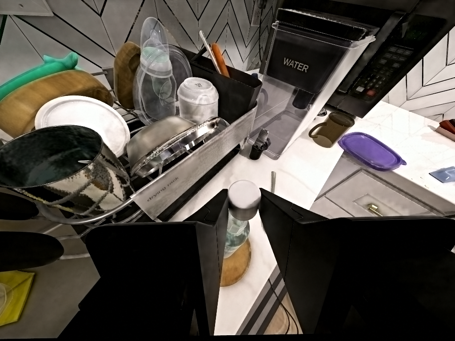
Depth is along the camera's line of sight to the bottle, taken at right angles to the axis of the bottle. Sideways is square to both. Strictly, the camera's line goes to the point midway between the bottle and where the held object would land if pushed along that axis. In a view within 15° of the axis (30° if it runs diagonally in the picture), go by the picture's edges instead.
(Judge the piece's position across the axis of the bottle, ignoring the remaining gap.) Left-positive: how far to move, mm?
-1.4 mm

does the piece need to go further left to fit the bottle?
no

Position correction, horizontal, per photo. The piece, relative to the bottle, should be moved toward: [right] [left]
Right

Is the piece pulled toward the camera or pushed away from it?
pushed

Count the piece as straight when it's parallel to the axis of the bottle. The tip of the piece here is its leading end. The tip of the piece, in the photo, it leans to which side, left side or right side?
right

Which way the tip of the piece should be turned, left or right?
It should be turned to the left.
